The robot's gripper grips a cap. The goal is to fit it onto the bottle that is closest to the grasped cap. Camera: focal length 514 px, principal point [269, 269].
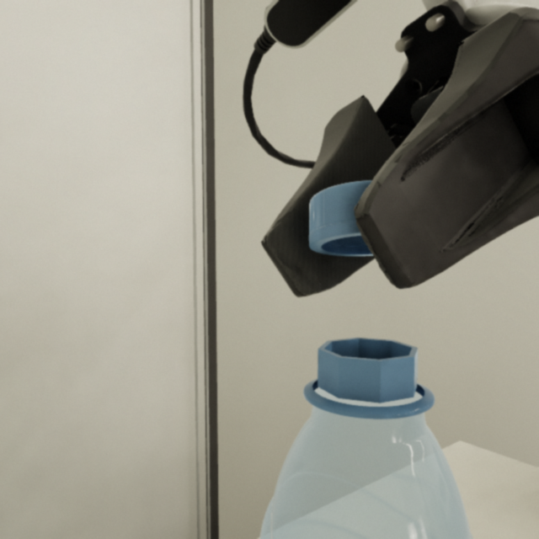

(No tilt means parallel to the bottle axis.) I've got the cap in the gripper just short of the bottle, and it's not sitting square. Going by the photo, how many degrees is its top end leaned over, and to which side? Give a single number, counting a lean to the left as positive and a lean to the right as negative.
3°

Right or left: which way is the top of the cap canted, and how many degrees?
Left, 3 degrees

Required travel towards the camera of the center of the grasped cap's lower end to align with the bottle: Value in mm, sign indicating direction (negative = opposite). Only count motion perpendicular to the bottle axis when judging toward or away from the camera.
+7.8

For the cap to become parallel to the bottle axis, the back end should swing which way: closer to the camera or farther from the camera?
Closer
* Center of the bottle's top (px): [368, 348]
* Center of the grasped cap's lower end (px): [368, 245]
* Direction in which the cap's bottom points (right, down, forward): [0.01, 0.99, -0.16]
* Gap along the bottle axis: 25.8 mm
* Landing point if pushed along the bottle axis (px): [367, 341]
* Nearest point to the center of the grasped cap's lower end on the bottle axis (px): [369, 246]
